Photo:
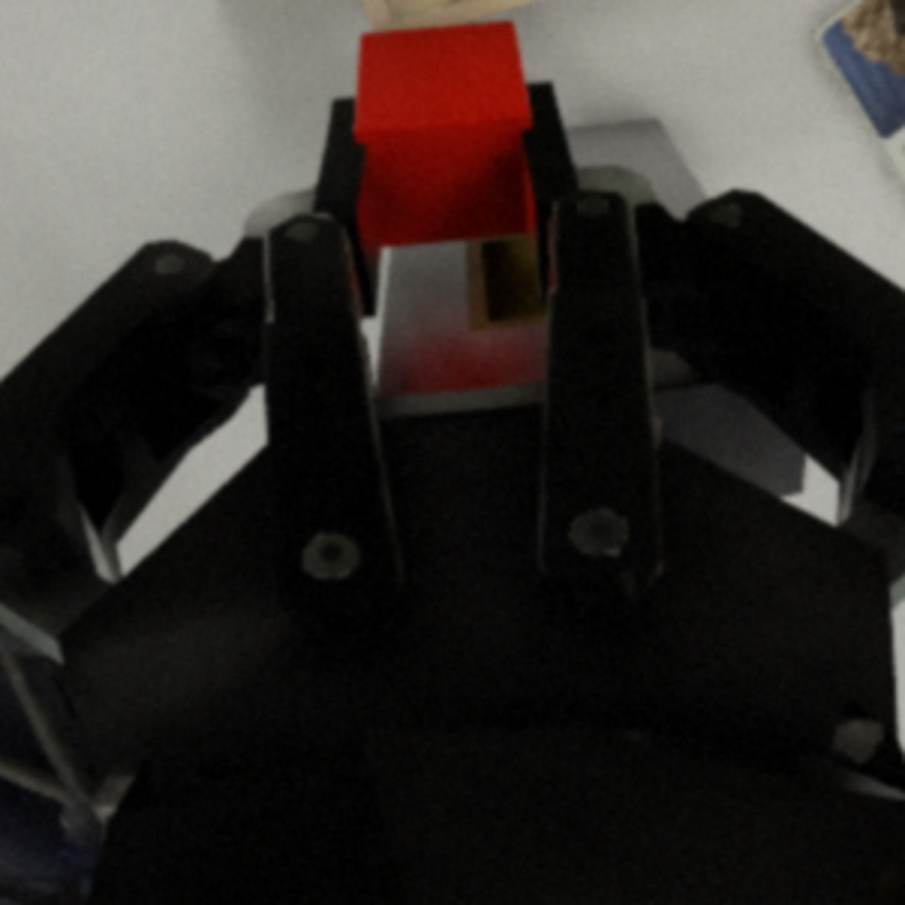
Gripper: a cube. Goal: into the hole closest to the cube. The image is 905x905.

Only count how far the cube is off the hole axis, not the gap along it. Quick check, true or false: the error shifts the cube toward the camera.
False

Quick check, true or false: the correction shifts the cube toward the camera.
True

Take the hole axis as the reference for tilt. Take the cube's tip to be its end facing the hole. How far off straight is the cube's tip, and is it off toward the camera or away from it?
18.8°, away from the camera

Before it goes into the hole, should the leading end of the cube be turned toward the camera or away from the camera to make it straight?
toward

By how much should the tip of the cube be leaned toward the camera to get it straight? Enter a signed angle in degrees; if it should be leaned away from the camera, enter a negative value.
18.8°

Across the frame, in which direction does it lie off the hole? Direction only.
left

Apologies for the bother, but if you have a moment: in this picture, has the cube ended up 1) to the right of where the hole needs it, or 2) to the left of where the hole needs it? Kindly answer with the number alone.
2
